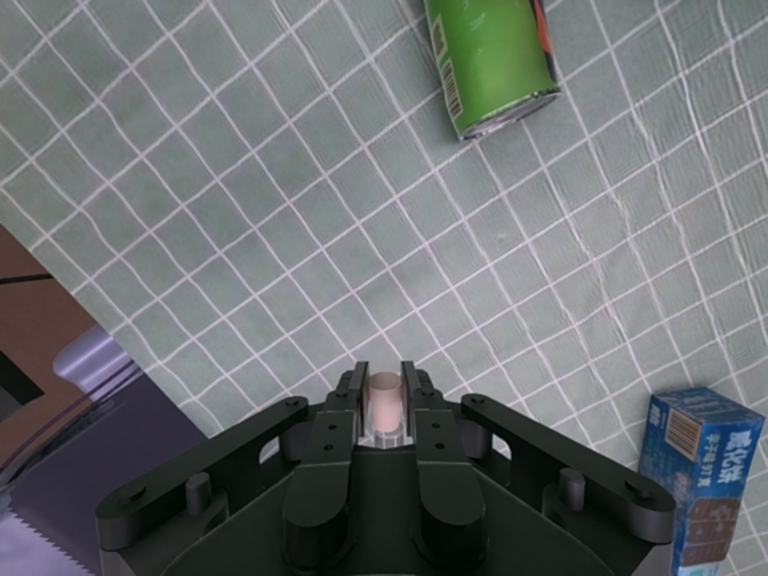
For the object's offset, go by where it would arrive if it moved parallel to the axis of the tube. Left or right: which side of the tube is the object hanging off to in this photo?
left
